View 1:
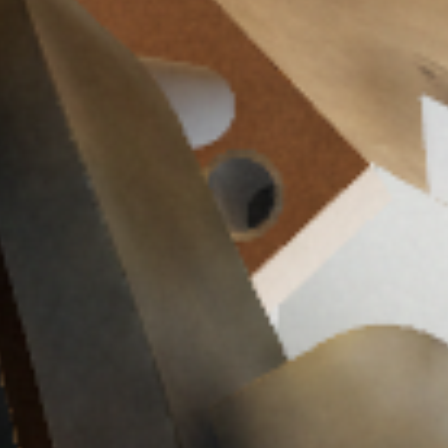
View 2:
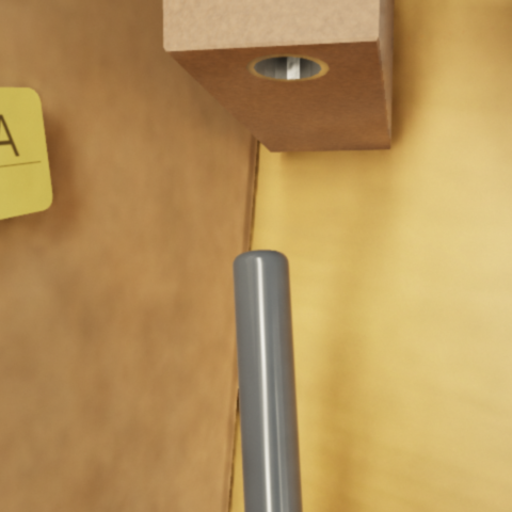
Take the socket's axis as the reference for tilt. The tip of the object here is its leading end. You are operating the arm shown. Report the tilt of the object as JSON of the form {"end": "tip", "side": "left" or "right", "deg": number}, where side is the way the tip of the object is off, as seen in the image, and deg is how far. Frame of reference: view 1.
{"end": "tip", "side": "left", "deg": 2}

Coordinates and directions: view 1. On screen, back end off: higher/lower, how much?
Lower, 12°

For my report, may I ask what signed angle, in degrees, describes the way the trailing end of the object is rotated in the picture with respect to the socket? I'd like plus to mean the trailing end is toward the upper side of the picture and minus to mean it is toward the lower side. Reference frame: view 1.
-12°

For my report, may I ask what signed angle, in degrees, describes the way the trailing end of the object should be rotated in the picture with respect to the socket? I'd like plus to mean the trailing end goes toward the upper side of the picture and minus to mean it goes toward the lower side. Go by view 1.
+12°

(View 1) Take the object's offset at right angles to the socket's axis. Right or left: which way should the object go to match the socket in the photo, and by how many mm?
Left, 1 mm

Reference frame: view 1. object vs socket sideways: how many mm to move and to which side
1 mm, left

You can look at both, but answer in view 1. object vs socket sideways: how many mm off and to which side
1 mm, right

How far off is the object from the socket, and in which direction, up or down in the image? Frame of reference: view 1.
8 mm up

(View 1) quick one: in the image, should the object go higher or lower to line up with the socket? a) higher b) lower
b
